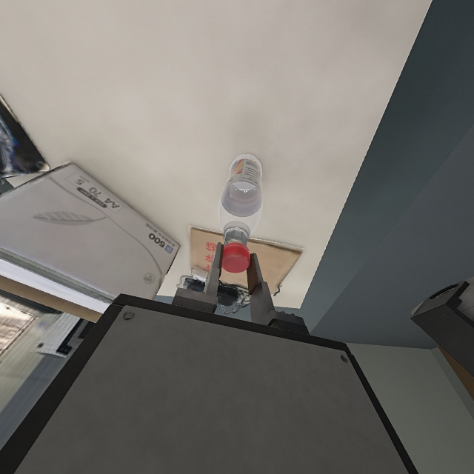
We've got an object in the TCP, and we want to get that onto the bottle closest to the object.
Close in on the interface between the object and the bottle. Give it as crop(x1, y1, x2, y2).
crop(180, 210, 280, 310)
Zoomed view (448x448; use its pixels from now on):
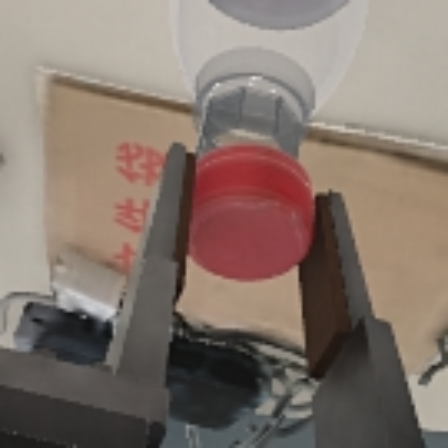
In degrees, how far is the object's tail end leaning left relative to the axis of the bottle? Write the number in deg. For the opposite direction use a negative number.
-2
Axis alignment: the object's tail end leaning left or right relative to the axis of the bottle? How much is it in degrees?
Right, 2°
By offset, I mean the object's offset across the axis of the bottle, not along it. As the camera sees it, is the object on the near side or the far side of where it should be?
the far side
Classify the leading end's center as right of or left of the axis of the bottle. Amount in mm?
Right, 2 mm
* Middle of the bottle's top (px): (244, 162)
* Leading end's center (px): (249, 189)
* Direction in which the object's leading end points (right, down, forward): [0.05, -0.63, 0.77]
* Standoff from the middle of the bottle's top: 5 mm
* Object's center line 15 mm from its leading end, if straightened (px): (242, 237)
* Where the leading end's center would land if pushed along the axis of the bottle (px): (251, 173)
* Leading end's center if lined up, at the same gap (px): (242, 178)
